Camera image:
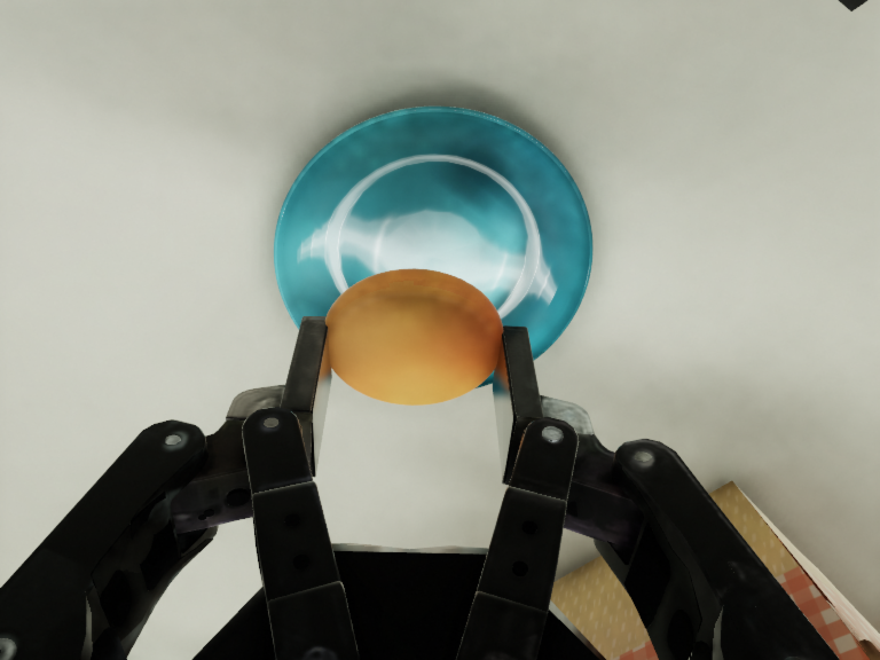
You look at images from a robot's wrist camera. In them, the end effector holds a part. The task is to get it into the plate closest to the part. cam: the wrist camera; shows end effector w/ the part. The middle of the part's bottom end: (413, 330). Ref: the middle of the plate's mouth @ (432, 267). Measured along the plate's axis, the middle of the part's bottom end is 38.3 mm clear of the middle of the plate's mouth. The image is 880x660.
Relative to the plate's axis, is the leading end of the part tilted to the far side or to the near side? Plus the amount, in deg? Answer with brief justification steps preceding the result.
Leading end at (413, 330)
10 mm back along its center line: (412, 358)
If it were straight, that would be at (413, 351)
The difference has a component of 7.0 px to the far side
At about 3.23 px/mm, that's 7.0 / 3.23 = 2.2 mm
Its rear end leans asin(2.2 / 10) = 13° that way, so its leading end points to the near side
Final answer: 13 degrees to the near side

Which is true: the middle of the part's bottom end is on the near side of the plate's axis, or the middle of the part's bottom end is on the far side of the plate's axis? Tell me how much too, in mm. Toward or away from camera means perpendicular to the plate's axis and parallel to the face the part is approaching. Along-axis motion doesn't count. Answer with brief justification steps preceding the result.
Leading end at (413, 330), plate at (432, 267)
Gap along the axis ≈ 38.3 mm
Pushed straight in, it lands at (416, 264)
Its miss has a component of 2.9 px to the near side
Scale that way ≈ 2.87 px/mm
Offset = 2.9 / 2.87 = 1.0 mm
Final answer: 1.0 mm to the near side

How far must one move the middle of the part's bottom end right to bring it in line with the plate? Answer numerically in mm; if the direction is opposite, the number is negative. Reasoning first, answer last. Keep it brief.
Leading end at (413, 330), plate at (432, 267)
Gap along the axis ≈ 38.3 mm
Pushed straight in, it lands at (416, 264)
Its miss has a component of 16.0 px left
Scale that way ≈ 3.23 px/mm
Offset = 16.0 / 3.23 = 5.0 mm
Final answer: 5.0
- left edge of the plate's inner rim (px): (276, 264)
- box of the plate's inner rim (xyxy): [279, 114, 586, 390]
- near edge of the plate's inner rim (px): (435, 112)
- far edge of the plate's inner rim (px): (429, 391)
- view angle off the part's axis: 45 degrees
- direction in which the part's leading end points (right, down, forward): [0.00, -0.71, 0.71]
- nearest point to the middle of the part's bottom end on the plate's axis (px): (432, 333)
